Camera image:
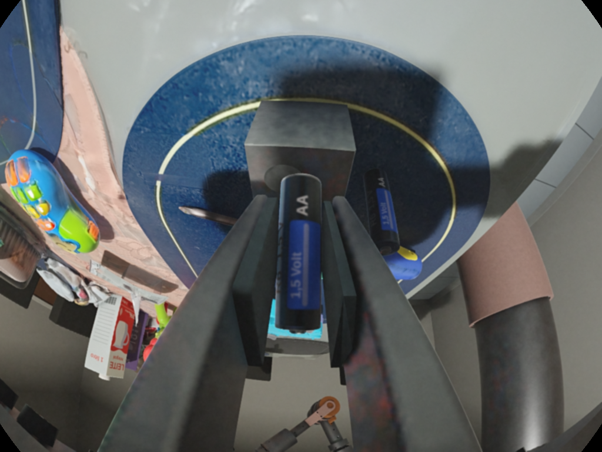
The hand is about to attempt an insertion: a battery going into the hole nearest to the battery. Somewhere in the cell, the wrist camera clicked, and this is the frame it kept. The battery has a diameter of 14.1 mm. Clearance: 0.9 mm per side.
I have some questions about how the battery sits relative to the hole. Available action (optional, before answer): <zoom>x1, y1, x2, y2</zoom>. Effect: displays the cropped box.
<zoom>170, 60, 480, 370</zoom>
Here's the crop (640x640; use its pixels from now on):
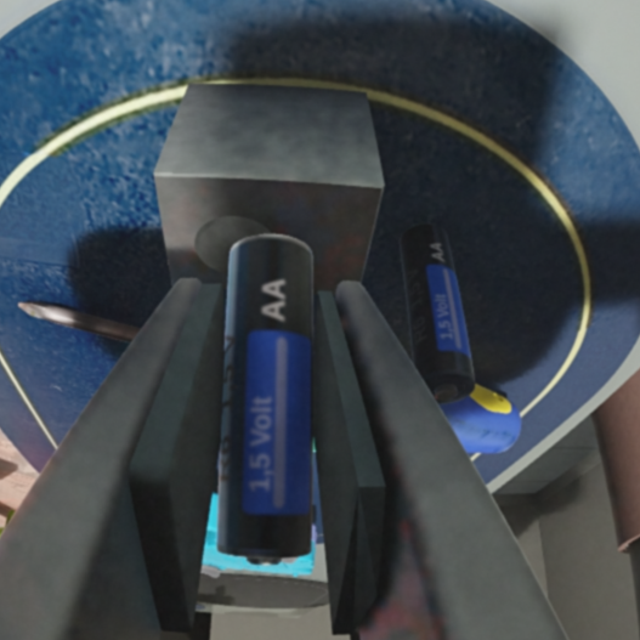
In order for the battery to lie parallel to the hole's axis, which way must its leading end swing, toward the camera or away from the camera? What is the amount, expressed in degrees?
Away, 17°
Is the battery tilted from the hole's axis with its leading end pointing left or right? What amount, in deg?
Left, 3°
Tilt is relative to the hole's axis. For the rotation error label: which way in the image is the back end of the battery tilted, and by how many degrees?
Right, 3°
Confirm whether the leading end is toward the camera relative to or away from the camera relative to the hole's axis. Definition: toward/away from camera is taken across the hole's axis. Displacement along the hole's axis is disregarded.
Toward
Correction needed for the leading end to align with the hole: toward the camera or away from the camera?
Away
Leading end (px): (271, 251)
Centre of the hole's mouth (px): (235, 247)
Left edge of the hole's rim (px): (194, 243)
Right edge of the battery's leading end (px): (312, 254)
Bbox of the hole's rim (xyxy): [194, 216, 276, 275]
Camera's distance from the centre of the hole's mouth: 9.9 cm
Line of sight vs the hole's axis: 45°
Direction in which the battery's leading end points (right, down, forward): [0.02, -0.95, 0.30]
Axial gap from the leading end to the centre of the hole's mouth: 8.2 mm
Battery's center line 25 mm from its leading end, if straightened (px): (261, 378)
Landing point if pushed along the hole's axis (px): (273, 220)
